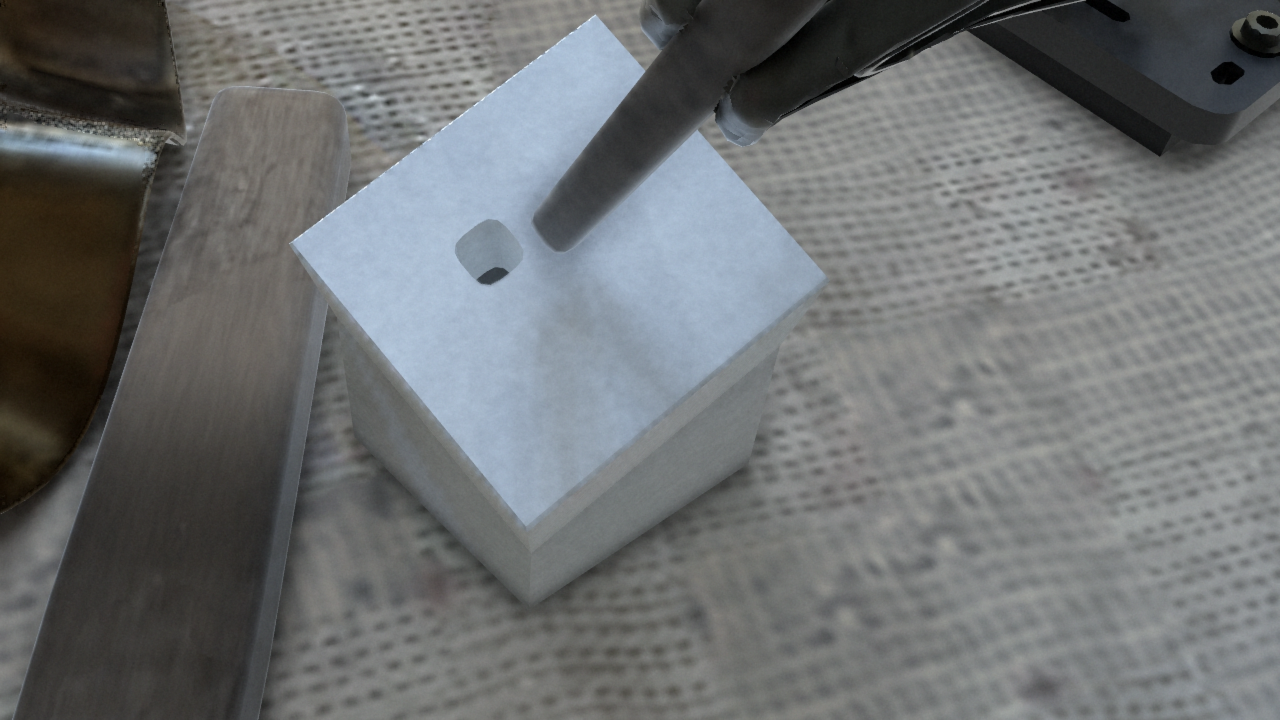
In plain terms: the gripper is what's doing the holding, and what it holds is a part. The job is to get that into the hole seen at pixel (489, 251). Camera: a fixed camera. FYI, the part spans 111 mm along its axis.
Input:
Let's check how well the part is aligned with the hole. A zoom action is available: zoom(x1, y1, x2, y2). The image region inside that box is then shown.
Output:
zoom(420, 90, 740, 410)
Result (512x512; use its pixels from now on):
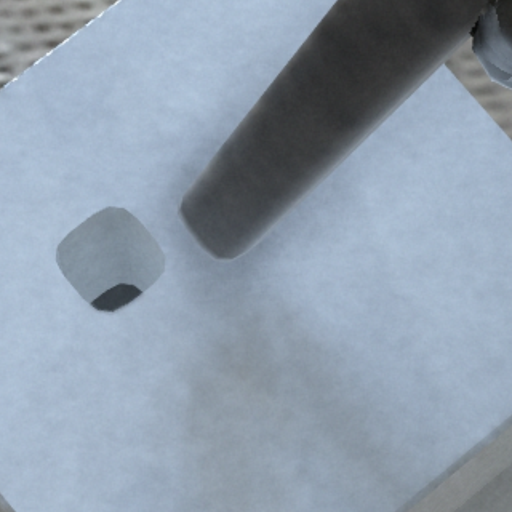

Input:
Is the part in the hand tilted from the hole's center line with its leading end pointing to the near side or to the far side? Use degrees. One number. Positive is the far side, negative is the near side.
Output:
4.8

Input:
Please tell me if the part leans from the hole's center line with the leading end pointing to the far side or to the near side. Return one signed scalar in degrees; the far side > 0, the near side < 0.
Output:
4.8

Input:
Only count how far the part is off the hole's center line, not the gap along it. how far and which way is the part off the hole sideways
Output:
10.0 mm right

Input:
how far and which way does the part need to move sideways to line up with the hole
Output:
10.0 mm left

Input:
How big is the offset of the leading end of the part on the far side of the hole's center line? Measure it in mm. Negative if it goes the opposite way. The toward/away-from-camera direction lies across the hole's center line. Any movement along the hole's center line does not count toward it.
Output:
0.1
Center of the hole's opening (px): [110, 258]
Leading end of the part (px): [223, 217]
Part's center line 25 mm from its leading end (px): [294, 139]
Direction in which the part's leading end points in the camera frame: [-0.27, 0.13, 0.95]
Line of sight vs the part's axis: 18.1°
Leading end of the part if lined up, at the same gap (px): [105, 225]
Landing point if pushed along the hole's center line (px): [222, 251]
